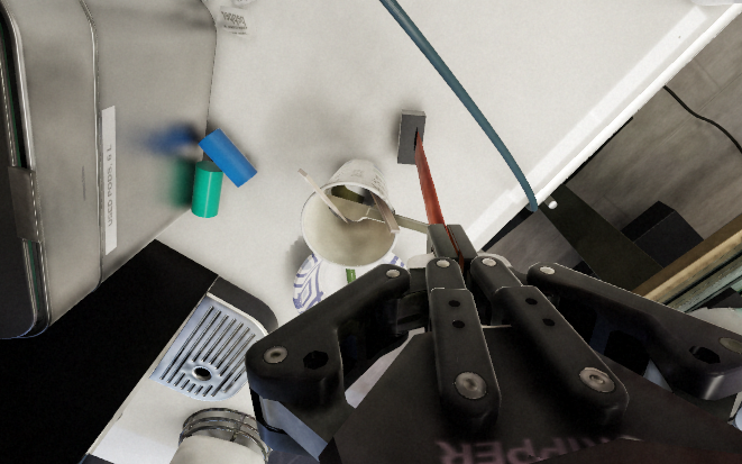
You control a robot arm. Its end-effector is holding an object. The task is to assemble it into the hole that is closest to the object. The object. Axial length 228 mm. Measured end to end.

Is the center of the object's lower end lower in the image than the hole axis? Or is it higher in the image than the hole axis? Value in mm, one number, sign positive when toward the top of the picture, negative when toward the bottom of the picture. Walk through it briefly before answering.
Leading end at [416, 144], hole at [416, 140]
Gap along the axis ≈ 24.4 mm
Pushed straight in, it lands at [415, 138]
Its miss has a component of 1.3 px toward the top of the picture
Scale that way ≈ 0.97 px/mm
Offset = 1.3 / 0.97 = 1.3 mm
Final answer: 1.3
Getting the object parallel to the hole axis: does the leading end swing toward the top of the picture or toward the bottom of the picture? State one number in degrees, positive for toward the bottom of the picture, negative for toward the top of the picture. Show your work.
Leading end at [416, 144]
50 mm back along its center line: [420, 159]
If it were straight, that would be at [419, 159]
The difference has a component of 0.5 px toward the top of the picture
At about 1.15 px/mm, that's 0.5 / 1.15 = 0.4 mm
Its rear end leans asin(0.4 / 50) = 0° that way
Final answer: 0
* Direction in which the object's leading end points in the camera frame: [0.01, -0.46, 0.89]
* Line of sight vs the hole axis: 14°
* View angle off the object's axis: 15°
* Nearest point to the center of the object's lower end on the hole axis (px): [417, 146]
